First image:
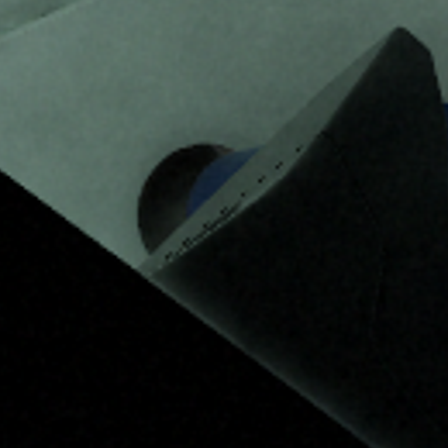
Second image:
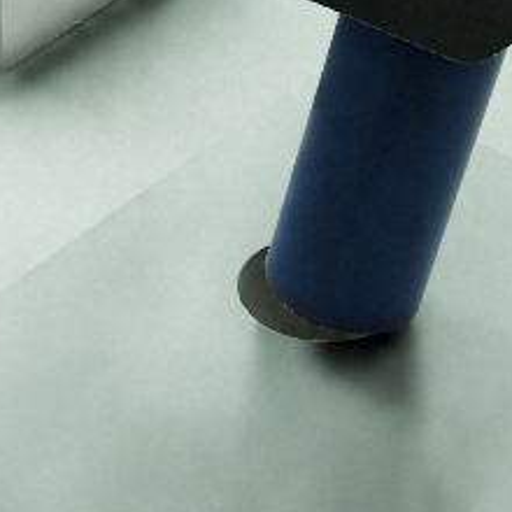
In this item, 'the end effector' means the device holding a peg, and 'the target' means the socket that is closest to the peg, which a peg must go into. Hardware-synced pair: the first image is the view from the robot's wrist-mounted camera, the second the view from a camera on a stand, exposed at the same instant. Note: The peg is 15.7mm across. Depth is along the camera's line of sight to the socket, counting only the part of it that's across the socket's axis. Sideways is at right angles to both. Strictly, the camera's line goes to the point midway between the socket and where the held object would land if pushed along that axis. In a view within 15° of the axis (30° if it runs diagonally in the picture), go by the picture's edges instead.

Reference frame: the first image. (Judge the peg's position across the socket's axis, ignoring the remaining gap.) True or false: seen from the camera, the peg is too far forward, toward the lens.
False
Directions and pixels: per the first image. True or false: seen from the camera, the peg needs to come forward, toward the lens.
True
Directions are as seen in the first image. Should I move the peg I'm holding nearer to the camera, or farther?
I should move it nearer.
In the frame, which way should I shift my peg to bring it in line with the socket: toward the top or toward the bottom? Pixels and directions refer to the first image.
bottom
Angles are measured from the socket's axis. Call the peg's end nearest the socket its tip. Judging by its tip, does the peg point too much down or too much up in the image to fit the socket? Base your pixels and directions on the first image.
down
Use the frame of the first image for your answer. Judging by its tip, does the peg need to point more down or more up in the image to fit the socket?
up
